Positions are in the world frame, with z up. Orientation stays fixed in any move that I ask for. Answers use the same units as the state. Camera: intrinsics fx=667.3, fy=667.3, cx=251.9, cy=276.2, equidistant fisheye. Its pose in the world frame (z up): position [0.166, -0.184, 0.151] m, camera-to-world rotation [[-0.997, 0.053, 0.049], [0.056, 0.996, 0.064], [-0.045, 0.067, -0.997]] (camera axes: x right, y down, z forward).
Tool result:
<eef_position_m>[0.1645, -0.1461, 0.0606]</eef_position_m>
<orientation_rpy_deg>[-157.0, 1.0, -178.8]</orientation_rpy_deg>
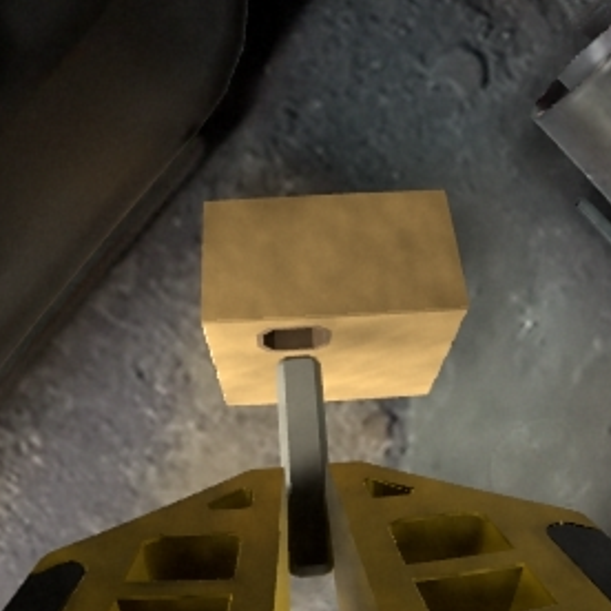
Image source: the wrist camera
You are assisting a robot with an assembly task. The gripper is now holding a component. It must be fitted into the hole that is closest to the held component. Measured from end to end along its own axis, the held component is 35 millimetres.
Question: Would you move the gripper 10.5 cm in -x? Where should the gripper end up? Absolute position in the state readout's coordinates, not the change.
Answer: [0.0595, -0.1461, 0.0606]

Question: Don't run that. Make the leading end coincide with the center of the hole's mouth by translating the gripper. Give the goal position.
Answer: [0.1649, -0.1486, 0.0565]
